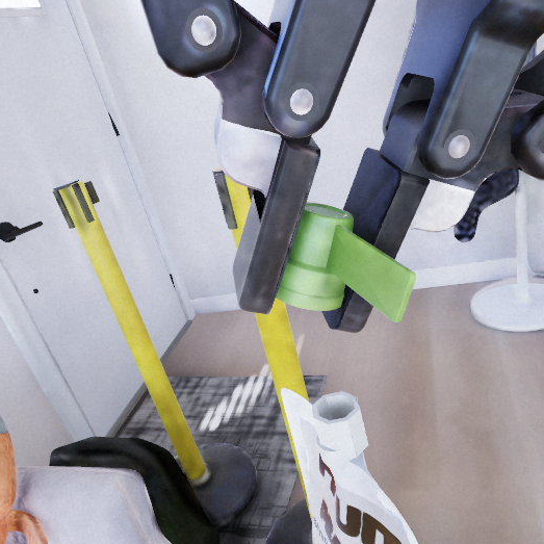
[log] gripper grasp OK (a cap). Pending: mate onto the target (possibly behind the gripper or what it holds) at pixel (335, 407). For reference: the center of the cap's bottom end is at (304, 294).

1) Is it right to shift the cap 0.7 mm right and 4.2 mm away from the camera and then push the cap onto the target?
No. That move goes the wrong way. Tilt the cap's top 25° left and 3° towards the camera, pivoting on its lower end. Move the cap 0.7 mm right and 4.2 mm towards the camera. Then slide it straight on.

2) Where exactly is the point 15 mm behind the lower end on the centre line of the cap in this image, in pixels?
(318, 231)

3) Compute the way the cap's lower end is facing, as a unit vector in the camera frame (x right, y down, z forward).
[-0.17, 0.89, 0.42]

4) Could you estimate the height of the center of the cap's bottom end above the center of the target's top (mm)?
30.3 mm

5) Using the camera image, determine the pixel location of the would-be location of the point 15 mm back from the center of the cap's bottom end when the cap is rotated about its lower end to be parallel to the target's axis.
(288, 234)

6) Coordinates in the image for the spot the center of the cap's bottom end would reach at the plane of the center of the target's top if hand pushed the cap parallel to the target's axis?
(330, 397)
